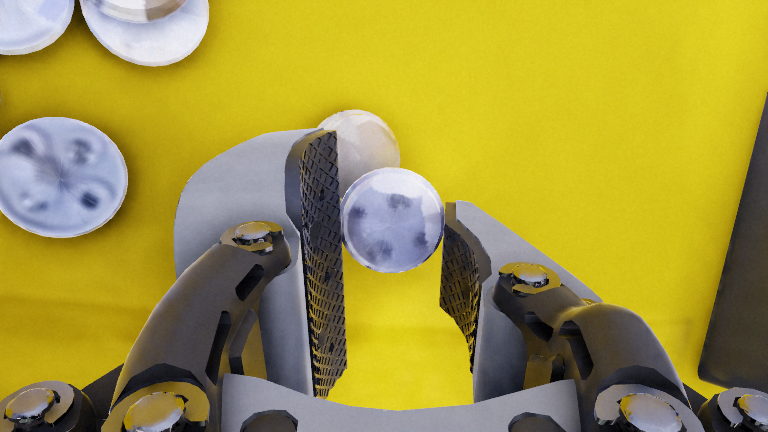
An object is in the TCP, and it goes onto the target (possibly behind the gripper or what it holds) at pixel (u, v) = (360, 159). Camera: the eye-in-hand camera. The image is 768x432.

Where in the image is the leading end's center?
(391, 219)
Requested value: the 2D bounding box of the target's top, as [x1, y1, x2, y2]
[318, 114, 400, 203]
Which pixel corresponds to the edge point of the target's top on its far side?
(400, 168)
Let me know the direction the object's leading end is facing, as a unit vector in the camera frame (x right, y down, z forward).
[-0.02, -0.23, 0.97]
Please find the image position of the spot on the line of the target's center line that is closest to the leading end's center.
(380, 161)
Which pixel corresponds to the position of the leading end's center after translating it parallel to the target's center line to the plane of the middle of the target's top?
(371, 212)
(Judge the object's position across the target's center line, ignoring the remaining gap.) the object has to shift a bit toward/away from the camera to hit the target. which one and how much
toward, 6.1 mm
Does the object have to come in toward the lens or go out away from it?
in
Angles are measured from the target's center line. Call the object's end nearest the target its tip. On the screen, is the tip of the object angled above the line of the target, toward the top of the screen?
Yes
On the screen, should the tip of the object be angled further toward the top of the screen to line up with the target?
No
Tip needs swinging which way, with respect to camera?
Toward the camera.
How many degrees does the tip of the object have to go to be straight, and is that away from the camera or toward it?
20.2°, toward the camera
